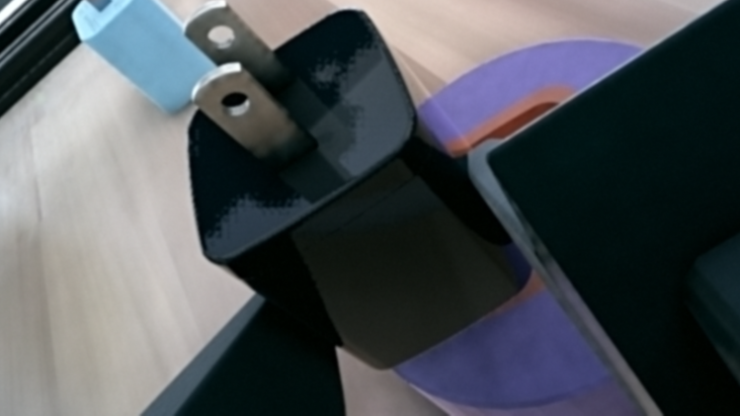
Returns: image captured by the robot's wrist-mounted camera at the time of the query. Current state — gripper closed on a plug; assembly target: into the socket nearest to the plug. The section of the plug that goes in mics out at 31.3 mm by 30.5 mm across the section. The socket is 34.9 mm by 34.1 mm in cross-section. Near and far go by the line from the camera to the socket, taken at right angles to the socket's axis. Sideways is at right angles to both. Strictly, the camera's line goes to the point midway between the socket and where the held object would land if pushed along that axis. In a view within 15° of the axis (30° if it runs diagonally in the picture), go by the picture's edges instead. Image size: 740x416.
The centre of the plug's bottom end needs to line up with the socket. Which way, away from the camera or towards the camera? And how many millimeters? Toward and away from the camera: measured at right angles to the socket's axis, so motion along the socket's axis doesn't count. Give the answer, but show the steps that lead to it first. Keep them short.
Leading end at [422, 252], socket at [514, 193]
Gap along the axis ≈ 17.8 mm
Pushed straight in, it lands at [475, 302]
Its miss has a component of 53.1 px towards the camera
Scale that way ≈ 4.53 px/mm
Offset = 53.1 / 4.53 = 11.7 mm
=> away, 11.7 mm
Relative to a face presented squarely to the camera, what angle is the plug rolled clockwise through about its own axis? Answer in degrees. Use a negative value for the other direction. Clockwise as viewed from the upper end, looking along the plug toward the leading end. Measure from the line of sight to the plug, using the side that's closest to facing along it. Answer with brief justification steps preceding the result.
Across its leading end, its midline runs from [341, 301] to [507, 201]
Square to the camera, that would run from [354, 327] to [488, 179]
So it's rolled about 20° clockwise
=> 20
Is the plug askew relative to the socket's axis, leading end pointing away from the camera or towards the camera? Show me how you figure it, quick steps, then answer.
Leading end at [422, 252]
50 mm back along its center line: [227, 65]
If it were straight, that would be at [213, 49]
The difference has a component of 19.6 px towards the camera
At about 3.76 px/mm, that's 19.6 / 3.76 = 5.2 mm
Its upper end leans asin(5.2 / 50) = 6° that way, so its leading end points away from the camera
=> away
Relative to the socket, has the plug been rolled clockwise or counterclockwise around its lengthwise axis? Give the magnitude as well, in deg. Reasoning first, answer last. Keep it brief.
Across its leading end, its midline runs from [341, 301] to [507, 201]
Matched to the socket, that would run from [341, 300] to [507, 202]
So it's rolled about 1° counterclockwise
=> counterclockwise, 1°
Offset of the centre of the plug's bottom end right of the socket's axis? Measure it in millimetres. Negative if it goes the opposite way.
-18.4
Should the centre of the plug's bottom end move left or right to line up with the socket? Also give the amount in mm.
right, 18.4 mm
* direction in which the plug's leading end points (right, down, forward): [0.50, 0.59, 0.63]
